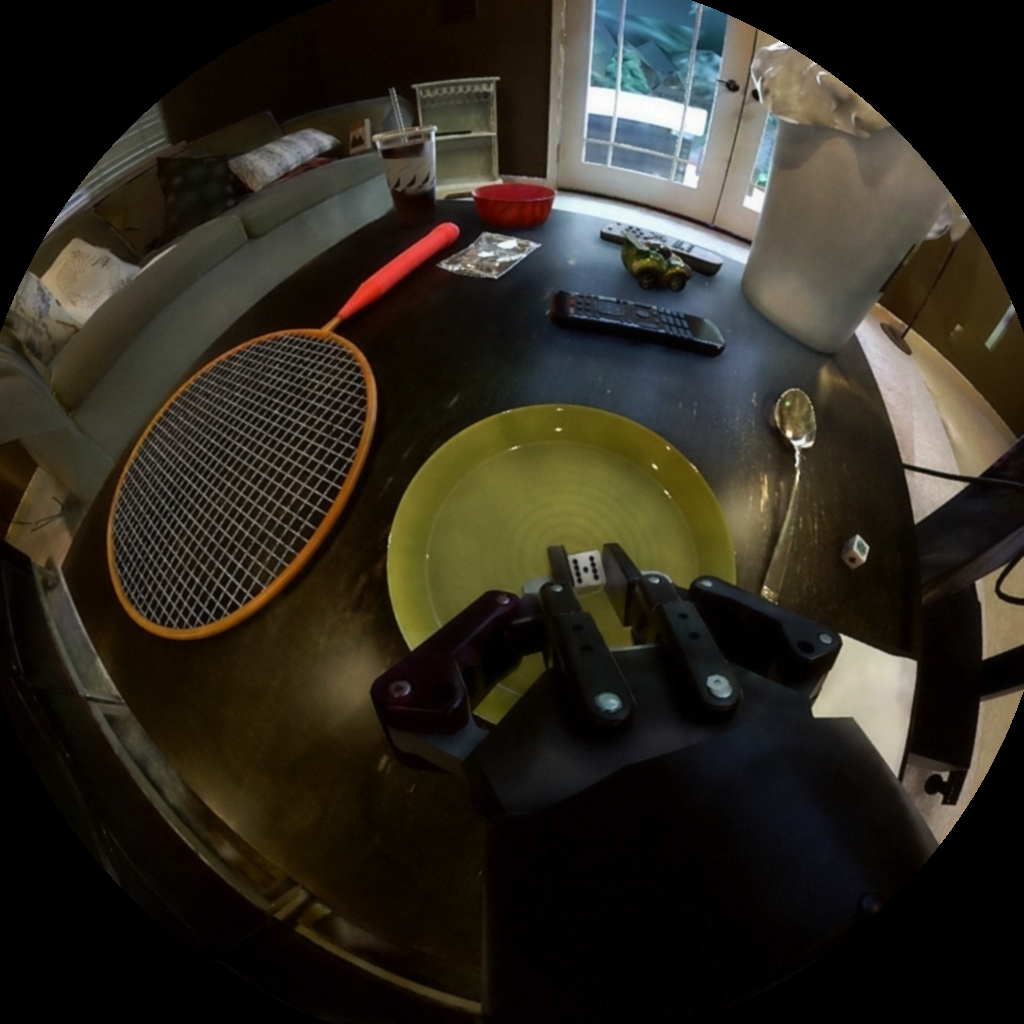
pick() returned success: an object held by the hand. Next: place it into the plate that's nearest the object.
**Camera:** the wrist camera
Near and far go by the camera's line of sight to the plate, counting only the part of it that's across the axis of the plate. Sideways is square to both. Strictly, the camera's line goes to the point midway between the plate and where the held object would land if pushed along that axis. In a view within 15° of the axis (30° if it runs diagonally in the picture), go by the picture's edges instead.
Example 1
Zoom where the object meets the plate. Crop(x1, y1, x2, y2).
crop(240, 280, 870, 910)
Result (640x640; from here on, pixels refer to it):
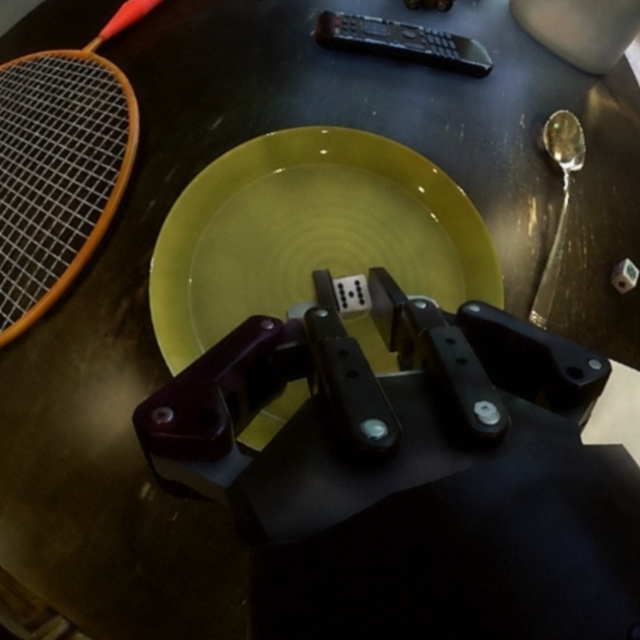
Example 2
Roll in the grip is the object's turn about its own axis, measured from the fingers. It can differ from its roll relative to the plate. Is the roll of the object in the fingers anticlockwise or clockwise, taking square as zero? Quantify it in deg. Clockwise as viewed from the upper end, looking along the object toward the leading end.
anticlockwise, 8 degrees
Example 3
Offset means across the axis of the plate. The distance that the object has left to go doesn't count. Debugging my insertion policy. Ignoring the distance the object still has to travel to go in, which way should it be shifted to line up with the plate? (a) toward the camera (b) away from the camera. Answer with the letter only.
b
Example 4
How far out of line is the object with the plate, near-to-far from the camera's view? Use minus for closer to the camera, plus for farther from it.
-15.3 mm
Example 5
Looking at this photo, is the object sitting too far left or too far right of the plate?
It's sitting too far right.
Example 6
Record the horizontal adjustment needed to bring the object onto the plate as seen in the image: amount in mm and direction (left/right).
11.1 mm left
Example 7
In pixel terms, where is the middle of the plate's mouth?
[336, 270]
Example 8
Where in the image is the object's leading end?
[345, 305]
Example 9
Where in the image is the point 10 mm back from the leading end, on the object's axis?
[349, 298]
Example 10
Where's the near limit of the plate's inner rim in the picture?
[250, 438]
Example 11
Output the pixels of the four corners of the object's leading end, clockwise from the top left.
[325, 292], [358, 286], [366, 317], [332, 324]
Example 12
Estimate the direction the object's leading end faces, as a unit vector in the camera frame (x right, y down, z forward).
[0.02, 0.46, 0.89]
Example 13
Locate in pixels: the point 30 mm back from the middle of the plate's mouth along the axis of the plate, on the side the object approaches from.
[346, 244]
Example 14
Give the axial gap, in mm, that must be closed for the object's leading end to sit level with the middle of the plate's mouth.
2.9 mm
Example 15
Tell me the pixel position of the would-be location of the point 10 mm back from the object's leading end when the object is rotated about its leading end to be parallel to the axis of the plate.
[349, 298]
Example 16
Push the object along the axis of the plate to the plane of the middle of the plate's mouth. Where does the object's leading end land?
[344, 306]
